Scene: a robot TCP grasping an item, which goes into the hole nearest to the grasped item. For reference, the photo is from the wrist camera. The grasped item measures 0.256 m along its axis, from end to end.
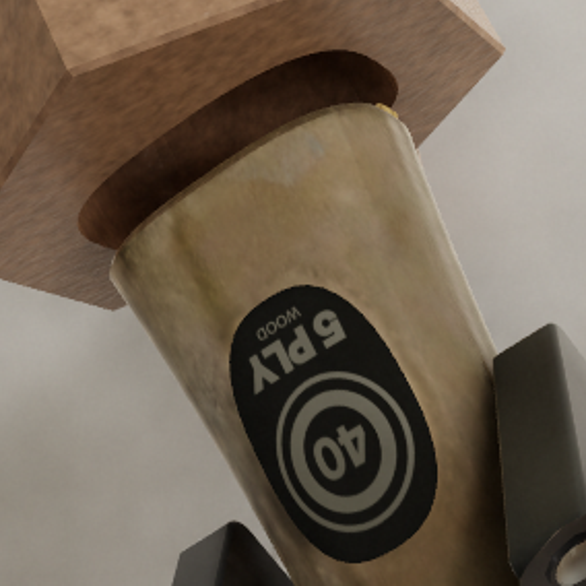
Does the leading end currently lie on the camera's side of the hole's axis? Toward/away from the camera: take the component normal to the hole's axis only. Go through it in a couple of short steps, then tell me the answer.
Leading end at (252, 191), hole at (235, 156)
Gap along the axis ≈ 3.0 mm
Pushed straight in, it lands at (241, 168)
Its miss has a component of 12.6 px away from the camera
Scale that way ≈ 4.06 px/mm
Offset = 12.6 / 4.06 = 3.1 mm
Answer: no
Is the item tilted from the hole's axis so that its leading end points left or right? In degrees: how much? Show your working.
Leading end at (252, 191)
30 mm back along its center line: (377, 448)
If it were straight, that would be at (376, 447)
The difference has a component of 0.1 px right
At about 10.34 px/mm, that's 0.1 / 10.34 = 0.0 mm
Its rear end leans asin(0.0 / 30) = 0° that way
Answer: 0°
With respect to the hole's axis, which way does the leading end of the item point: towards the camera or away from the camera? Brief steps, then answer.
Leading end at (252, 191)
30 mm back along its center line: (377, 448)
If it were straight, that would be at (376, 447)
The difference has a component of 2.1 px away from the camera
At about 2.63 px/mm, that's 2.1 / 2.63 = 0.8 mm
Its rear end leans asin(0.8 / 30) = 2° that way, so its leading end points towards the camera
Answer: towards
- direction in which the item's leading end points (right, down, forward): [-0.40, -0.82, 0.41]
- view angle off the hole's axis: 65°
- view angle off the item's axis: 68°
